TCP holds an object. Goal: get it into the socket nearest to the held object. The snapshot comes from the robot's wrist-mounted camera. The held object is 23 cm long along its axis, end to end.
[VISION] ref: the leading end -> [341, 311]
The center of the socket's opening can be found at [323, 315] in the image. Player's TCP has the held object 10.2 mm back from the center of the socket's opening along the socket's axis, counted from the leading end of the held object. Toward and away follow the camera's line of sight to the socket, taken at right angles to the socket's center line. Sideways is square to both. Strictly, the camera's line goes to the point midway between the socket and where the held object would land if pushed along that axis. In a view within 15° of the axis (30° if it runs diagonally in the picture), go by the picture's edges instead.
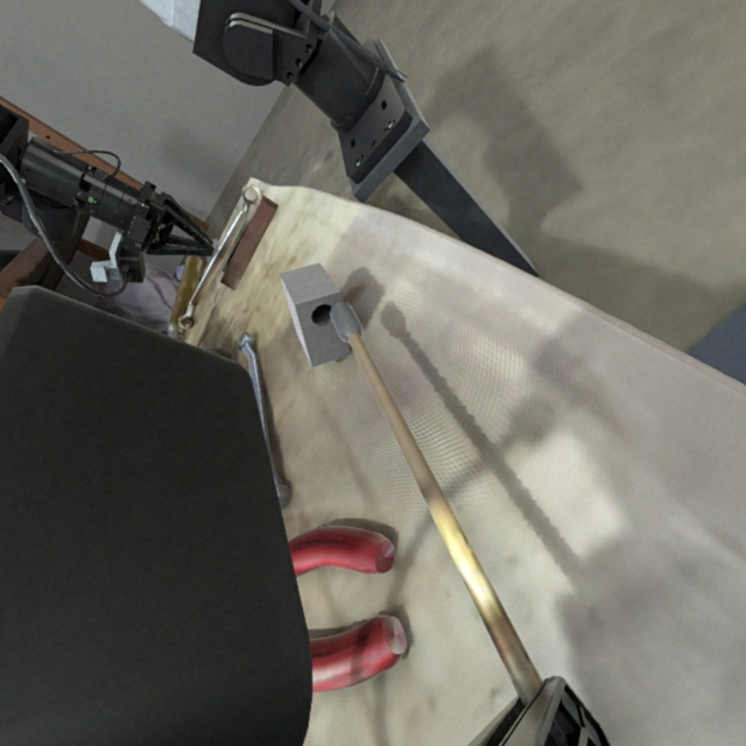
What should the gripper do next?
Swing the object's rear end 4 degrees right, pivoting on its leading end. Shift the object 10.2 mm left and 2.6 mm to the far side. Then push it straight in.

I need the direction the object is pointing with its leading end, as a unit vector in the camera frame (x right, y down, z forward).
[-0.32, -0.63, 0.70]

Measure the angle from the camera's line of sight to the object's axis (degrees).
35

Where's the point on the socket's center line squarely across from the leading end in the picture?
[328, 323]

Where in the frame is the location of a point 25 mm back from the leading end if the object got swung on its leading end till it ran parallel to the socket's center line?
[355, 333]

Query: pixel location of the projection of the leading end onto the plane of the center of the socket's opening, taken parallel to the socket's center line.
[335, 303]
